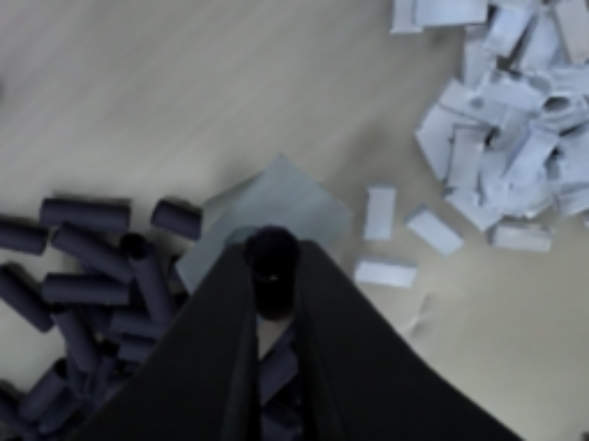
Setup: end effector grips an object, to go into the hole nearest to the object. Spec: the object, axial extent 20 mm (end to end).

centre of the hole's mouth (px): (249, 252)
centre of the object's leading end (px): (274, 297)
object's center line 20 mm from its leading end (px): (271, 254)
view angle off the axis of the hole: 15°
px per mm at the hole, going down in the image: 6.6
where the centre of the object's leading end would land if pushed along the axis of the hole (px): (274, 309)
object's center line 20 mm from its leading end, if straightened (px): (274, 257)

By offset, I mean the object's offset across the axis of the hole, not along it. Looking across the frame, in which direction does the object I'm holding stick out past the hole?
To the right.

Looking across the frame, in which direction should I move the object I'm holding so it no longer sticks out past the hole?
To the left.

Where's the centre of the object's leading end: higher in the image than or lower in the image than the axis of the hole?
lower
